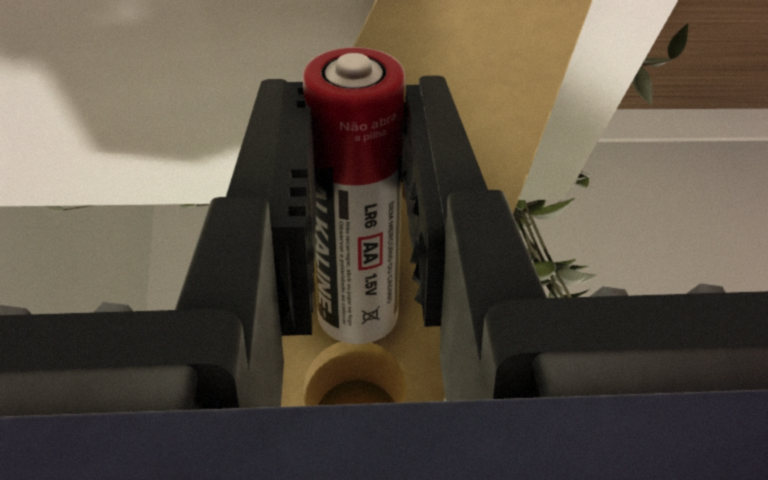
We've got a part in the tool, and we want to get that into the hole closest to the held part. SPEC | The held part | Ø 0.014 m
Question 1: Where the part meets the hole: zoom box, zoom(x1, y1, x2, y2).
zoom(50, 10, 520, 480)
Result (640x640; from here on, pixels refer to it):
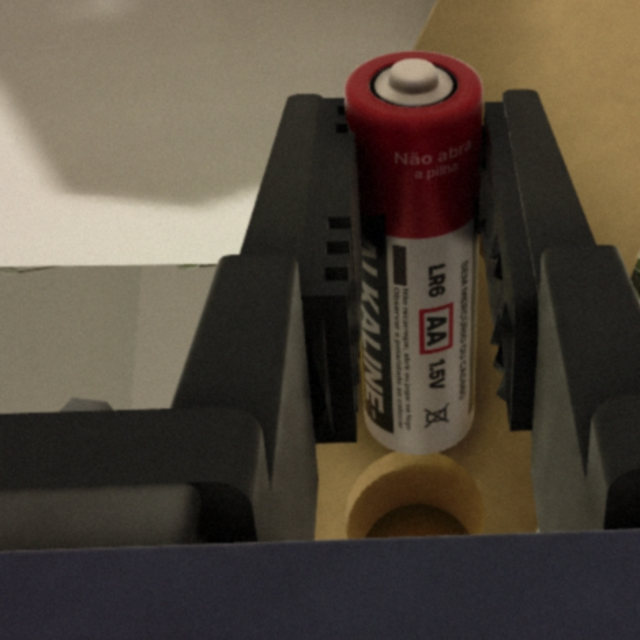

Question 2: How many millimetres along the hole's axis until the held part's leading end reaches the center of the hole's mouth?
Can't tell exactly from nearly end-on: probably 0 to 8 mm. A side view would help.

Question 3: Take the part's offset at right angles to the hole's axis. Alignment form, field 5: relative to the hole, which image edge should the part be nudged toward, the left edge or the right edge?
Left edge

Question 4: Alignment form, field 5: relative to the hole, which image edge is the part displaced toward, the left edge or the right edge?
Right edge
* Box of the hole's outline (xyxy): [345, 448, 484, 586]
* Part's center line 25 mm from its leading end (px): [416, 266]
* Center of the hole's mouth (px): [414, 516]
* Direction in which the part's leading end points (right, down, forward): [-0.01, 0.75, 0.67]
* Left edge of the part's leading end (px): [364, 419]
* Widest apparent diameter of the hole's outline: 140 px
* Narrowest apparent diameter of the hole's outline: 137 px

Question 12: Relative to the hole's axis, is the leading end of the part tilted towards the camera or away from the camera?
Towards

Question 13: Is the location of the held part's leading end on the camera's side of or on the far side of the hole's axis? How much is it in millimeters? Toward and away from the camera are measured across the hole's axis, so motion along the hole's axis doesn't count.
11.6 mm to the far side

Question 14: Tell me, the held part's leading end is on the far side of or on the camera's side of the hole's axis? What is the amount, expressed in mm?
11.6 mm to the far side
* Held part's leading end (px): [419, 416]
